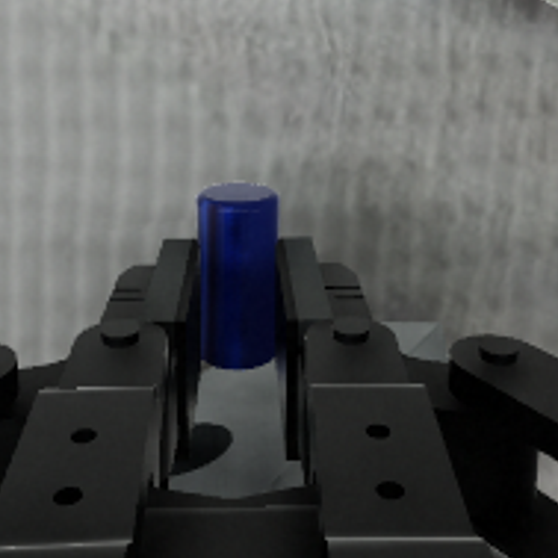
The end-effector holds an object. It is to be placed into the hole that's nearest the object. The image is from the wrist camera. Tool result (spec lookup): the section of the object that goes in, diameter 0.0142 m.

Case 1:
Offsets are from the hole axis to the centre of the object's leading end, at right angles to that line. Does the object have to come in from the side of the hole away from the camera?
Yes
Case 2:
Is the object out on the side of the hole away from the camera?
Yes
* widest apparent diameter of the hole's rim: 112 px
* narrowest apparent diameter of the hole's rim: 47 px
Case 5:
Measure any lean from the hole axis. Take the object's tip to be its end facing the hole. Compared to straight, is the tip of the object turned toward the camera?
No
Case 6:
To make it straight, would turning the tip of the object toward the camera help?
Yes
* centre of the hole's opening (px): [178, 449]
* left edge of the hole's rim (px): [124, 463]
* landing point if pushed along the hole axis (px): [251, 421]
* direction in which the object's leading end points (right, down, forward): [-0.01, 0.98, 0.19]
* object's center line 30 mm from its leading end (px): [238, 193]
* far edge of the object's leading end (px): [233, 335]
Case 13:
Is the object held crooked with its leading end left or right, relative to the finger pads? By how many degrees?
0°
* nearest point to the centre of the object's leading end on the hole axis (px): [163, 378]
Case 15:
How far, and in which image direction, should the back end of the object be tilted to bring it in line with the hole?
10° to the left
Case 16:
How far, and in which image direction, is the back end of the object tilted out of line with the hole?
10° to the right
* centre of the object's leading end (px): [237, 352]
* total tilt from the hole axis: 13°
